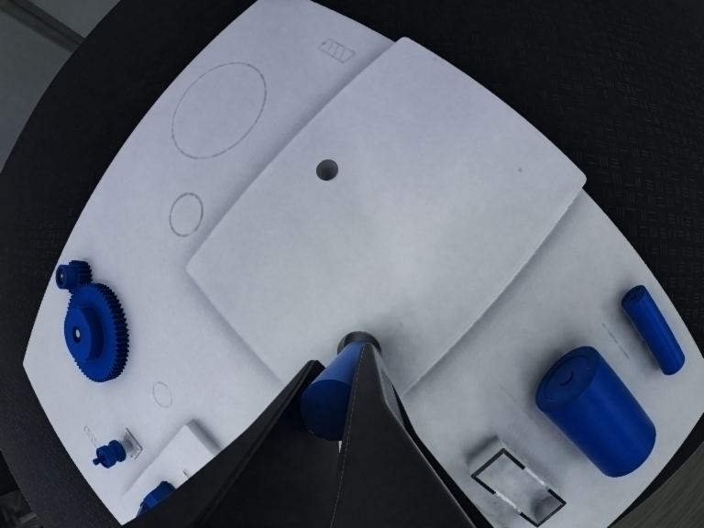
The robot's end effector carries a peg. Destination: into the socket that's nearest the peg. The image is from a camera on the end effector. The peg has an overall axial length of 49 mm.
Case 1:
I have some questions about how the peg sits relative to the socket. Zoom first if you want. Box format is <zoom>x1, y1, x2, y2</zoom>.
<zoom>300, 310, 430, 440</zoom>
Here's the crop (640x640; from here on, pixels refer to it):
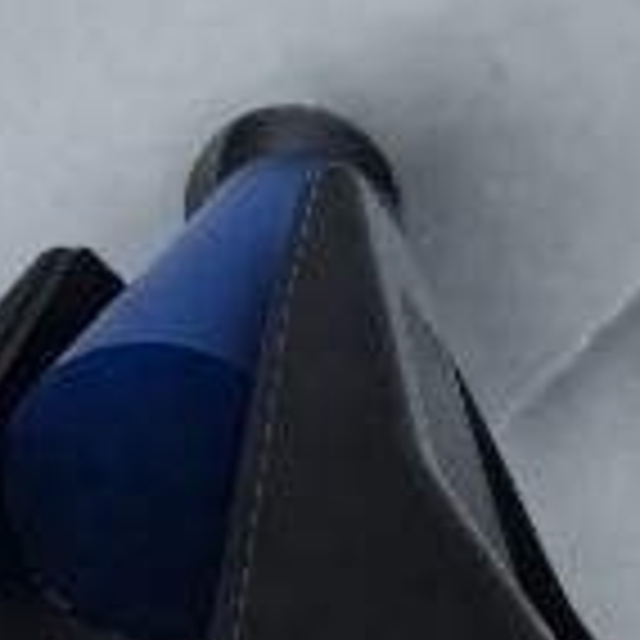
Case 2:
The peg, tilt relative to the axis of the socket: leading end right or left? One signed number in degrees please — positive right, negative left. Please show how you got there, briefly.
Leading end at [302, 252]
30 mm back along its center line: [228, 377]
If it were straight, that would be at [230, 368]
The difference has a component of 2.8 px left
At about 16.99 px/mm, that's 2.8 / 16.99 = 0.2 mm
Its back end leans asin(0.2 / 30) = 0° that way
Answer: 0
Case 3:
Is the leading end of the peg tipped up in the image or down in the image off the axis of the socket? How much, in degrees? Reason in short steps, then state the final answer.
Leading end at [302, 252]
30 mm back along its center line: [228, 377]
If it were straight, that would be at [230, 368]
The difference has a component of 8.7 px down in the image
At about 16.05 px/mm, that's 8.7 / 16.05 = 0.5 mm
Its back end leans asin(0.5 / 30) = 1° that way, so its leading end points up in the image
Answer: 1° up
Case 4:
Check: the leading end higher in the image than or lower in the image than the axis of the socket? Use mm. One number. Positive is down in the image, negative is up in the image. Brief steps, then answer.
Leading end at [302, 252], socket at [291, 212]
Gap along the axis ≈ 2.4 mm
Pushed straight in, it lands at [306, 244]
Its miss has a component of 31.7 px down in the image
Scale that way ≈ 12.44 px/mm
Offset = 31.7 / 12.44 = 2.5 mm
Answer: 2.5
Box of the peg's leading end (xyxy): [198, 150, 407, 350]
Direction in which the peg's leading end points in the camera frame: [0.17, 0.04, 0.98]
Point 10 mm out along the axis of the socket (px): [271, 241]
